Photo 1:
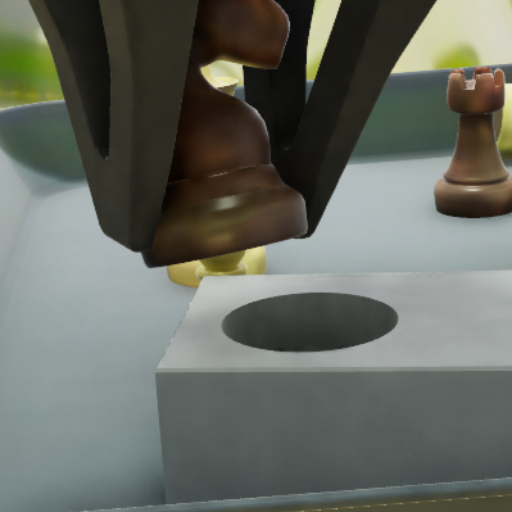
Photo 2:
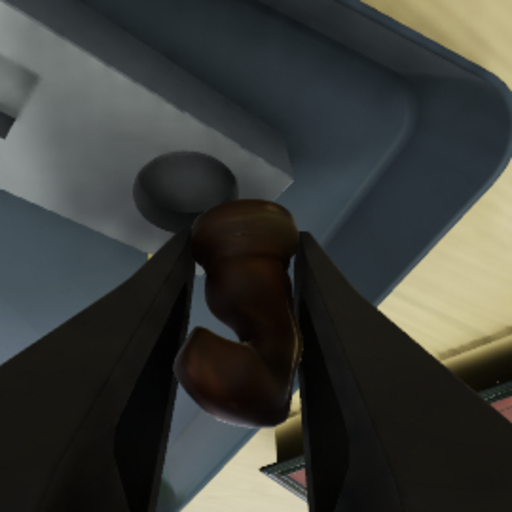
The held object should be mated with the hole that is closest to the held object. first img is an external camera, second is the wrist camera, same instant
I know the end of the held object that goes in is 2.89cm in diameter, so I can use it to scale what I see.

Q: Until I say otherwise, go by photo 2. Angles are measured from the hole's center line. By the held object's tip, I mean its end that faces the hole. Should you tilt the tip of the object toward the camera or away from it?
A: away
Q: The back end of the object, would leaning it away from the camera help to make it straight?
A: No
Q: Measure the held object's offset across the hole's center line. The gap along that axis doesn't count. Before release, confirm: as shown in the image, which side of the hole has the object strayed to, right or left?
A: Right
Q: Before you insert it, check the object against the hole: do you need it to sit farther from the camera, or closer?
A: Farther
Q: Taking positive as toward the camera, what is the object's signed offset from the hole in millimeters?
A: +1.0 mm
